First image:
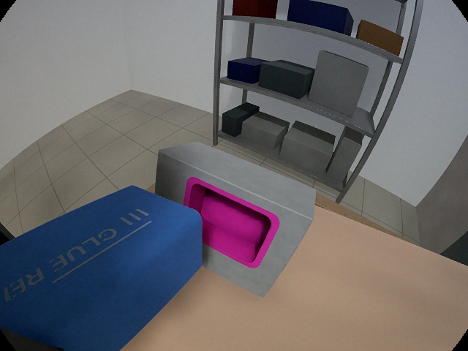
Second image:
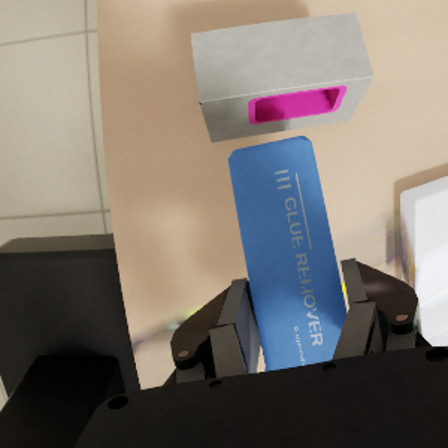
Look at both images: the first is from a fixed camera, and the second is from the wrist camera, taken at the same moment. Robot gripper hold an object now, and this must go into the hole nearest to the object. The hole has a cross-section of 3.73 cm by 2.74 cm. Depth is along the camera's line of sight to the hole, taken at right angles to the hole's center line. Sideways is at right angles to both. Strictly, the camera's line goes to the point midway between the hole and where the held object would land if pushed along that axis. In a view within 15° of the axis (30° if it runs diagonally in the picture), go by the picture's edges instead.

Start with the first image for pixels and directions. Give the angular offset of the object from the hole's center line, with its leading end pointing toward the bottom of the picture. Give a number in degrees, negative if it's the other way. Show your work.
Leading end at [167, 223]
30 mm back along its center line: [101, 267]
If it were straight, that would be at [101, 266]
The difference has a component of 0.8 px toward the bottom of the picture
At about 3.53 px/mm, that's 0.8 / 3.53 = 0.2 mm
Its back end leans asin(0.2 / 30) = 0° that way
Final answer: 0
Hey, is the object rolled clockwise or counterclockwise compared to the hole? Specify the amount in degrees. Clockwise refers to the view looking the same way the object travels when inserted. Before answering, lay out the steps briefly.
Across its leading end, its midline runs from [165, 195] to [169, 246]
Matched to the hole, that would run from [169, 197] to [166, 244]
So it's rolled about 10° counterclockwise
Final answer: 10° counterclockwise
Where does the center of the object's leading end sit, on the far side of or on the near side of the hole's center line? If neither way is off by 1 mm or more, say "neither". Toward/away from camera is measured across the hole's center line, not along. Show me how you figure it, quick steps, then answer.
The first image: leading end at [167, 223], hole at [222, 225]
The second image: leading end at [271, 149], hole at [296, 105]
Let g be the gap along the axis, d the offset away from the first image's camera, and s the offset downward in the first image
s ≈ -14.7 mm
In the first image it looks 14.3 mm out along the axis: 0.66 g + 0.74 d + 0.1 s = 14.3
In the second image it looks 15.8 mm out along the axis: 0.93 g + 0.28 d + 0.22 s = 15.8
Solving: g = 19.2 mm, d = 4.2 mm
Final answer: far side
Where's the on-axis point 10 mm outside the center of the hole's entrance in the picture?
[211, 237]
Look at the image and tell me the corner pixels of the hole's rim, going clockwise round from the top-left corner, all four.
[192, 180], [274, 219], [252, 265], [184, 228]
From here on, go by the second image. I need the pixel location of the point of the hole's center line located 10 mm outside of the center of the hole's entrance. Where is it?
[300, 126]
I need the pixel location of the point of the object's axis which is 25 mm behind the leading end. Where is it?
[282, 206]
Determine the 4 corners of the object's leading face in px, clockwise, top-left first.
[227, 150], [307, 133], [310, 148], [239, 163]
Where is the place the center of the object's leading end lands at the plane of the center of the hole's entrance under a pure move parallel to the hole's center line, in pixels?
[263, 107]
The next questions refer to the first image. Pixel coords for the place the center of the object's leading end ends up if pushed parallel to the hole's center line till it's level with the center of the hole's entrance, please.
[196, 203]
